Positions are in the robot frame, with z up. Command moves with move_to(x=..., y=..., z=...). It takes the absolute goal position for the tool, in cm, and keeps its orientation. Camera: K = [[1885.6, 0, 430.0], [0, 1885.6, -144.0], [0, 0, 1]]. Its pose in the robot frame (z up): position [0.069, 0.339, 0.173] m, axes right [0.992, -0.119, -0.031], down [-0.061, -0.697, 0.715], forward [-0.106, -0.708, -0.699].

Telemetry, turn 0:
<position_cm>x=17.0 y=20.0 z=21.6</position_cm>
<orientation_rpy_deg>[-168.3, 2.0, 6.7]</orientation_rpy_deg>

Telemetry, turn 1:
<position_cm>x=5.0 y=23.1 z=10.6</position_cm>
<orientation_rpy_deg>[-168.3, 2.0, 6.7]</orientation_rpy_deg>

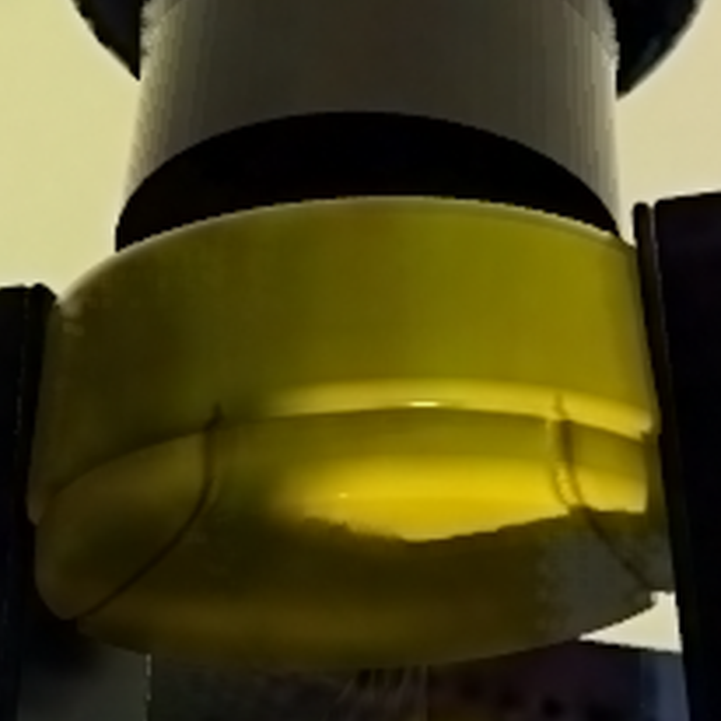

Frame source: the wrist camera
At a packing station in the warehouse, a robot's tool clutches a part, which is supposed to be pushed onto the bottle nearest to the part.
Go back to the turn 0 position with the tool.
move_to(x=17.0, y=20.0, z=21.6)
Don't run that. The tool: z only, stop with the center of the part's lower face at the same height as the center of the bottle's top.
move_to(x=5.0, y=23.1, z=10.2)
